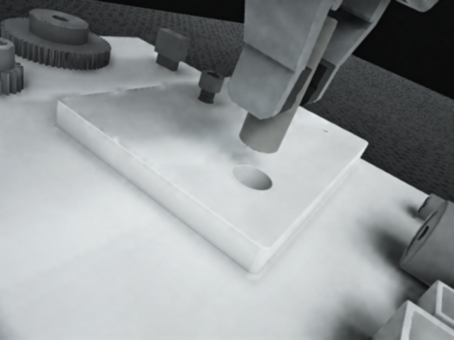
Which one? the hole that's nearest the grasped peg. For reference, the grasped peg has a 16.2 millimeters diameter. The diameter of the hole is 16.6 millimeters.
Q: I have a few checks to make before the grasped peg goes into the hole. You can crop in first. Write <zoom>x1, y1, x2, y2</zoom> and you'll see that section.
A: <zoom>190, 90, 300, 200</zoom>
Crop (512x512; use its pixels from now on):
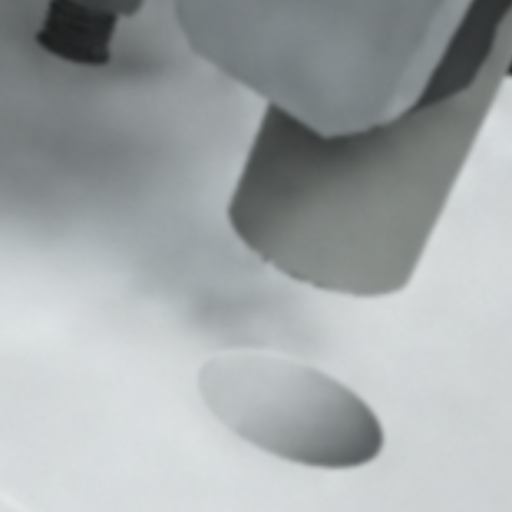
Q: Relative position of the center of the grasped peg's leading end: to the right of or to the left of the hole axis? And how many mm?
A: left, 3.2 mm
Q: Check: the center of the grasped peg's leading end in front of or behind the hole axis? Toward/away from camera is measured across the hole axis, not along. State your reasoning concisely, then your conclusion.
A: Leading end at (318, 245), hole at (290, 405)
Gap along the axis ≈ 14.0 mm
Pushed straight in, it lands at (261, 381)
Its miss has a component of 10.1 px away from the viewer
Scale that way ≈ 5.59 px/mm
Offset = 10.1 / 5.59 = 1.8 mm
So: behind
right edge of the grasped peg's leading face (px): (408, 283)
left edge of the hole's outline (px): (200, 366)
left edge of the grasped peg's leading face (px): (228, 207)
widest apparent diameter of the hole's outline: 195 px
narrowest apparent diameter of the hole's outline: 95 px
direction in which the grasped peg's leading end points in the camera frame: [-0.32, 0.81, 0.50]
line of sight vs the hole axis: 61°
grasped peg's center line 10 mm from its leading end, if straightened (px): (362, 139)
